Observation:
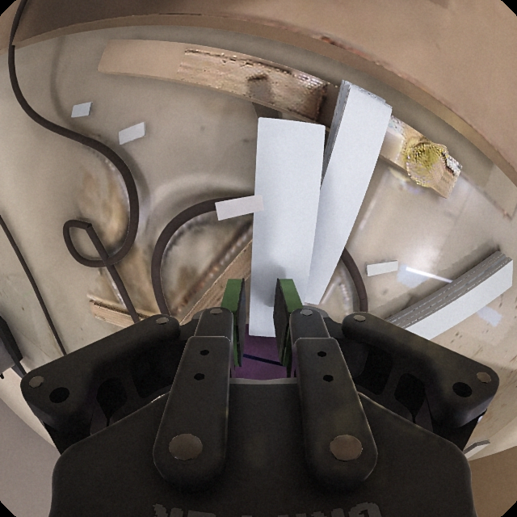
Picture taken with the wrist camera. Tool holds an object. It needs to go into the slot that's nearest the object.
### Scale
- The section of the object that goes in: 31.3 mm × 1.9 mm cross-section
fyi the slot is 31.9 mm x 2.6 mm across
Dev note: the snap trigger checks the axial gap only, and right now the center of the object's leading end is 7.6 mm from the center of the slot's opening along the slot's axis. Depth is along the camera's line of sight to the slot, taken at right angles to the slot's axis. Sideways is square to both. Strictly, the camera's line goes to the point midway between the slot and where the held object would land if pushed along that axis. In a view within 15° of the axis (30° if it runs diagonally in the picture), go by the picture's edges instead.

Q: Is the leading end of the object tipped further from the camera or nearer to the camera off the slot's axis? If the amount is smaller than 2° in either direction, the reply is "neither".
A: nearer

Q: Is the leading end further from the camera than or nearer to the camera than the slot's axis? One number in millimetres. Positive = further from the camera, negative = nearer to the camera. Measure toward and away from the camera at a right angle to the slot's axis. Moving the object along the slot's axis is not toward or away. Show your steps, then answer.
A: Leading end at (273, 336), slot at (266, 361)
Gap along the axis ≈ 7.6 mm
Pushed straight in, it lands at (269, 344)
Its miss has a component of 16.4 px further from the camera
Scale that way ≈ 1.18 px/mm
Offset = 16.4 / 1.18 = 13.9 mm
So: 13.9

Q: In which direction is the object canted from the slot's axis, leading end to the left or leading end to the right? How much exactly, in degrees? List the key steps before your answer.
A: Leading end at (273, 336)
50 mm back along its center line: (280, 260)
If it were straight, that would be at (302, 271)
The difference has a component of 25.9 px to the left
At about 1.9 px/mm, that's 25.9 / 1.9 = 13.6 mm
Its rear end leans asin(13.6 / 50) = 16° that way, so its leading end points to the right
So: 16° right

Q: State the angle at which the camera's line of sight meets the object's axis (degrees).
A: 54

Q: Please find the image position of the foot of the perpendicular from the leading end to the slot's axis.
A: (270, 353)
